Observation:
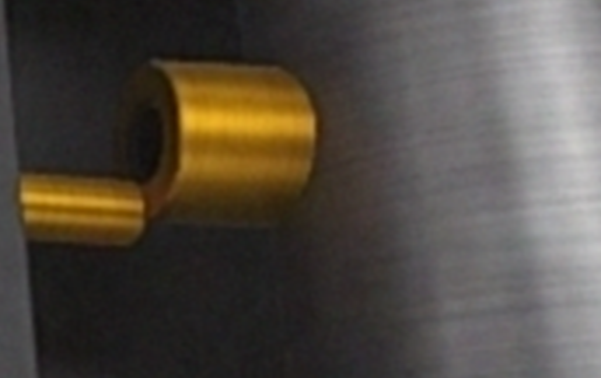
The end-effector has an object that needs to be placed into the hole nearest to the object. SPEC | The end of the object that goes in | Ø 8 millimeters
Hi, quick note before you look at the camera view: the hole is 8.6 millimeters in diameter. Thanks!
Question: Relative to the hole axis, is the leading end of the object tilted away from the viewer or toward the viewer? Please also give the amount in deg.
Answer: Away, 4.4°
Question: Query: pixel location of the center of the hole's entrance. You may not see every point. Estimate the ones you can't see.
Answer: [145, 141]
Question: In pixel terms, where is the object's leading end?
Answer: [133, 213]
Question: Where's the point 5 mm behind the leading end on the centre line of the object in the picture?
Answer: [95, 211]
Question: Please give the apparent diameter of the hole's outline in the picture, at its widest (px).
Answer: 75 px
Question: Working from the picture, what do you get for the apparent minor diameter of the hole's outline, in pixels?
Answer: 32 px
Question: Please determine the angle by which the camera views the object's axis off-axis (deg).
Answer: 62.1°
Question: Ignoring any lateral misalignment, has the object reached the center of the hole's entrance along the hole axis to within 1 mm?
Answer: Yes
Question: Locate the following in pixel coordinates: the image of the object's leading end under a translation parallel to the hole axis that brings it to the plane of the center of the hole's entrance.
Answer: [136, 213]
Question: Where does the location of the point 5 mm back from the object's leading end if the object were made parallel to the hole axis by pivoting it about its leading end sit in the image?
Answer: [94, 212]
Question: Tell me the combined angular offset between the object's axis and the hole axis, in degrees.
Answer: 4.6°
